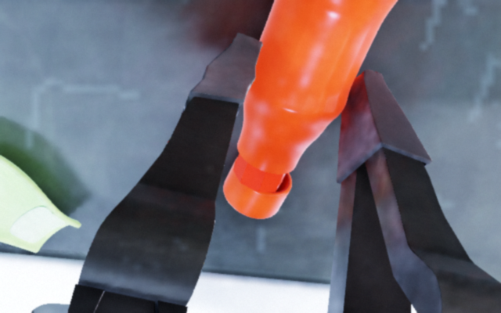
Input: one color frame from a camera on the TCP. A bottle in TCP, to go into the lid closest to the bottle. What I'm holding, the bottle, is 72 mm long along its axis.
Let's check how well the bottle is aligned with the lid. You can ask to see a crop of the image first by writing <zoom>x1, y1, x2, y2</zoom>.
<zoom>130, 30, 400, 300</zoom>
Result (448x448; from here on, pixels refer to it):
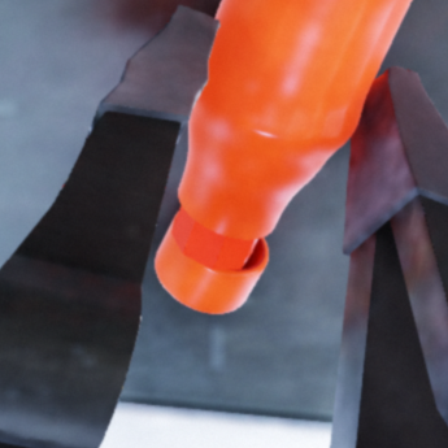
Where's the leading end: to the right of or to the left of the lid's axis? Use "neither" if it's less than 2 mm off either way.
neither
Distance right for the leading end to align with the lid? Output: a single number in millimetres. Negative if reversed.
1.3
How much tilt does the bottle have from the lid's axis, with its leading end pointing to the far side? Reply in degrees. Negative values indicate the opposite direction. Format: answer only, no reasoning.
-2
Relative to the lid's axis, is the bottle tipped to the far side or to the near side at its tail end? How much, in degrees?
far side, 2°
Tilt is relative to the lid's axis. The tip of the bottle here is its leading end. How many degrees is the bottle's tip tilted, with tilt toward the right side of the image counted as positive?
4°
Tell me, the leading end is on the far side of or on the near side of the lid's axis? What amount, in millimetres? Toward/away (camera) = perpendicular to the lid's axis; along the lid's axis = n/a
near side, 7.5 mm
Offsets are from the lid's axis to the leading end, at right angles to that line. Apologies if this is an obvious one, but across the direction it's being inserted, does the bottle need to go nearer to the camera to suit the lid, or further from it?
further
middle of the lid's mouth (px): (222, 236)
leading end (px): (211, 243)
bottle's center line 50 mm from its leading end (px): (312, 7)
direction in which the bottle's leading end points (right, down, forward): [-0.31, 0.77, 0.55]
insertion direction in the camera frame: [-0.37, 0.72, 0.58]
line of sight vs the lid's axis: 53°
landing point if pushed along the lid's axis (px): (205, 254)
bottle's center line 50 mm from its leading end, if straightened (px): (330, 20)
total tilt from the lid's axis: 5°
